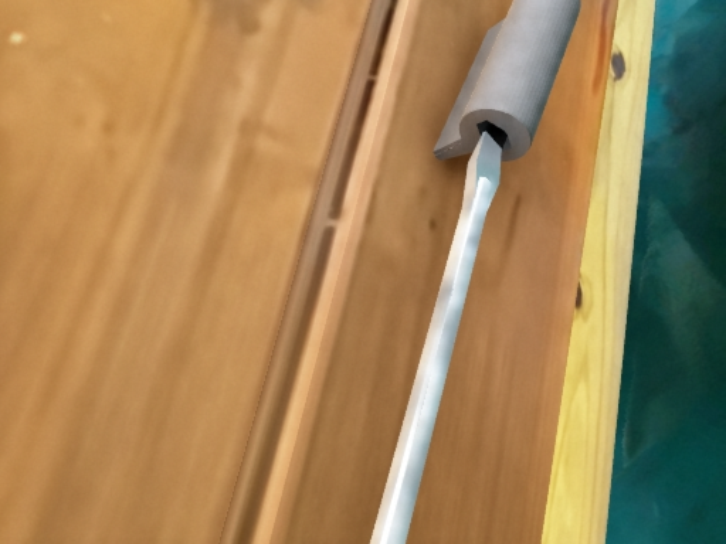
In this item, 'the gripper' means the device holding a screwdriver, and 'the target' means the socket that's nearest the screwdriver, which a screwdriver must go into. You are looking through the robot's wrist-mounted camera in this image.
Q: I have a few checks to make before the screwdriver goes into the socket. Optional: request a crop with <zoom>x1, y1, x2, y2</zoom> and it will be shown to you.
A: <zoom>400, 70, 550, 220</zoom>
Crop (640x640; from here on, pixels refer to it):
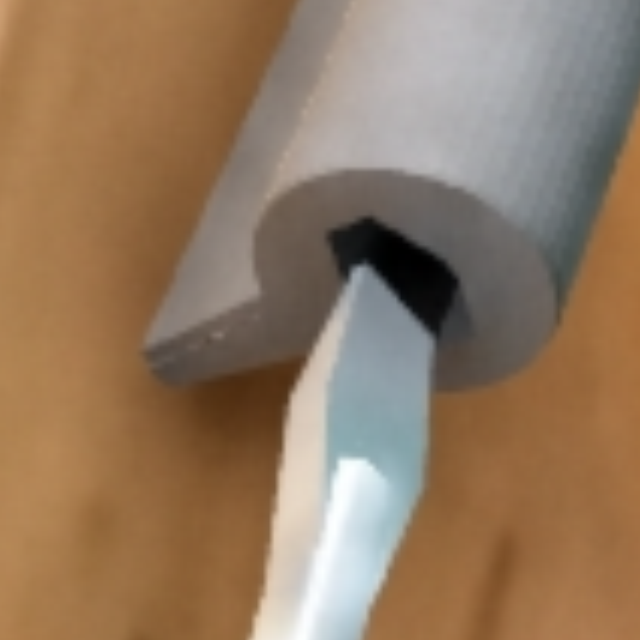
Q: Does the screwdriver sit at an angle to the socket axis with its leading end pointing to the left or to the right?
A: Left
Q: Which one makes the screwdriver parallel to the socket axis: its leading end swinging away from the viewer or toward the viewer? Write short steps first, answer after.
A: If it were straight, the screwdriver would be seen about 49° from end-on
It's seen about 44° from end-on
Its rear end leans 49 - 44 = 5° toward the viewer, so its leading end points away from the viewer
Answer: Toward
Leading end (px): (393, 303)
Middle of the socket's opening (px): (401, 285)
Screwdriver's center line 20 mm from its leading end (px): (331, 541)
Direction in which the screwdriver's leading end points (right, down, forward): [0.29, -0.80, 0.53]
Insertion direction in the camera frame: [0.38, -0.82, 0.43]
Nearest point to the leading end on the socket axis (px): (391, 310)
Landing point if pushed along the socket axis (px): (403, 278)
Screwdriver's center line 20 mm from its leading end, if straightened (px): (293, 552)
